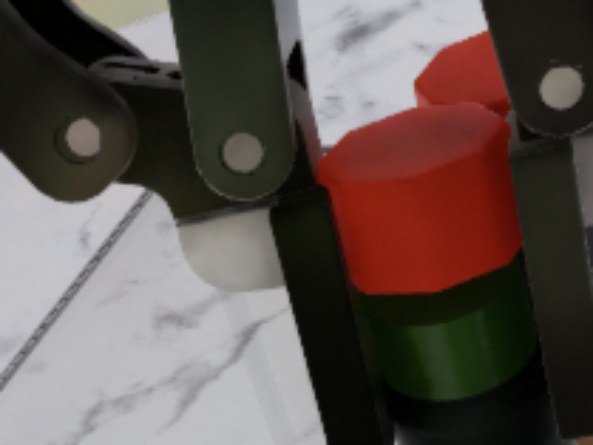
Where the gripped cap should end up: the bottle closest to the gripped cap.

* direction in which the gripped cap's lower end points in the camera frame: [0.28, 0.82, 0.51]
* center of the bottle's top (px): (438, 277)
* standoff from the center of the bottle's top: 4 mm
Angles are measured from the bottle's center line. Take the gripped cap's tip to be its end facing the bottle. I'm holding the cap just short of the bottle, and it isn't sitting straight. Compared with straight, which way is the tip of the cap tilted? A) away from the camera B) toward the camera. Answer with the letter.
B
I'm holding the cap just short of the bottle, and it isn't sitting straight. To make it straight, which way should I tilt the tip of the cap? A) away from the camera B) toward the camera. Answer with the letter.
A
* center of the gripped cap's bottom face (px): (435, 248)
